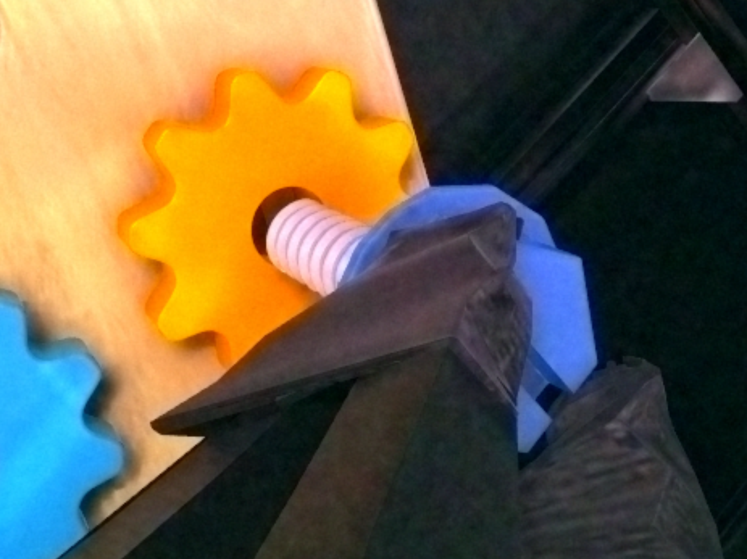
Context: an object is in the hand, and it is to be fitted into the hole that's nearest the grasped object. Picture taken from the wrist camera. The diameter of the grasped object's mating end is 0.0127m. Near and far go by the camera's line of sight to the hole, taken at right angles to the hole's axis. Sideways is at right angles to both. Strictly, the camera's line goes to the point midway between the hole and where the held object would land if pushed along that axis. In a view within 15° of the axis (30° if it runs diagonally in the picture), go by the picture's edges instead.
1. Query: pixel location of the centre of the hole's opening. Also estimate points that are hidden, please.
(290, 227)
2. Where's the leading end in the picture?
(297, 230)
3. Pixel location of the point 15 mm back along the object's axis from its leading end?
(338, 252)
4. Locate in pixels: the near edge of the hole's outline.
(257, 208)
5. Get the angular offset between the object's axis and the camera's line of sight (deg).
28
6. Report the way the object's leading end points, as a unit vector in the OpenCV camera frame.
[-0.44, -0.10, 0.89]
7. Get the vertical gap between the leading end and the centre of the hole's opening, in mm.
3.6
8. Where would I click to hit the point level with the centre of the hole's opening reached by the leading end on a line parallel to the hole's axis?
(289, 226)
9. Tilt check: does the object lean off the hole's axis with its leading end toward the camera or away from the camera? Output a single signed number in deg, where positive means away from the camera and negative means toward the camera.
-5
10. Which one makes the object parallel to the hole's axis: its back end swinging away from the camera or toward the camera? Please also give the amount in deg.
5° toward
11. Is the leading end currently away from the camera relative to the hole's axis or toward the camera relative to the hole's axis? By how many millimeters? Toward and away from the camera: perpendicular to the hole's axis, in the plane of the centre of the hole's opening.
0.3 mm toward
